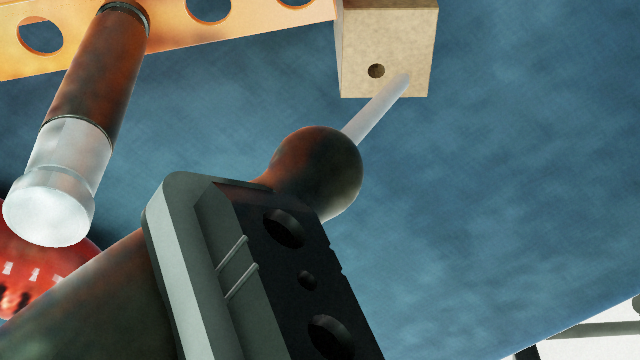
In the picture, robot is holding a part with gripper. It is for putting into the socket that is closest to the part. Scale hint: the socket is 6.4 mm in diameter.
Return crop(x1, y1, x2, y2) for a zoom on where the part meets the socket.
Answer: crop(350, 0, 510, 160)
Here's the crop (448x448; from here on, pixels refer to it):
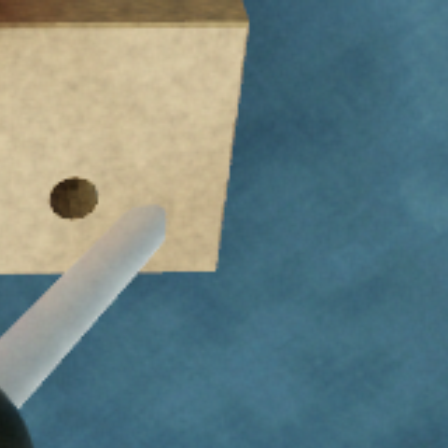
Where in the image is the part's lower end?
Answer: (155, 214)
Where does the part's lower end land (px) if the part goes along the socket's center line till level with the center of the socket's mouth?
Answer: (142, 158)
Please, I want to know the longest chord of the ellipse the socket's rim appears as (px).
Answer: 50
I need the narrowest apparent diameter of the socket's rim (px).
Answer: 42
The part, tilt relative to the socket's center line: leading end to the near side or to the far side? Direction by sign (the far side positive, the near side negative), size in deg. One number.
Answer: 22
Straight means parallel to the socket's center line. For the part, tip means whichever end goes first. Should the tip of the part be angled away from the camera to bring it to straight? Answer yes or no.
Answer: no
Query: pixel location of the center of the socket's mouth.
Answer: (73, 198)
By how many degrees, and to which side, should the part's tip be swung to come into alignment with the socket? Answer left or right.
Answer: 17 degrees, left
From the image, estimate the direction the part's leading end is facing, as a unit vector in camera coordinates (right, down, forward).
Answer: [0.34, -0.38, 0.86]
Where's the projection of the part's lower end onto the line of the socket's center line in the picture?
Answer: (83, 256)
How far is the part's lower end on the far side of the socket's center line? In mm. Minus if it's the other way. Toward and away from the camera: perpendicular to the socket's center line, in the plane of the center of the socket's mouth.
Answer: -4
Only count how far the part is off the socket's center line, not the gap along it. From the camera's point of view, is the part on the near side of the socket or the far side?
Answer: The near side.
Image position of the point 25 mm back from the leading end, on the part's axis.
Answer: (102, 272)
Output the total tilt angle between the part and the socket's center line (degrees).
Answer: 27
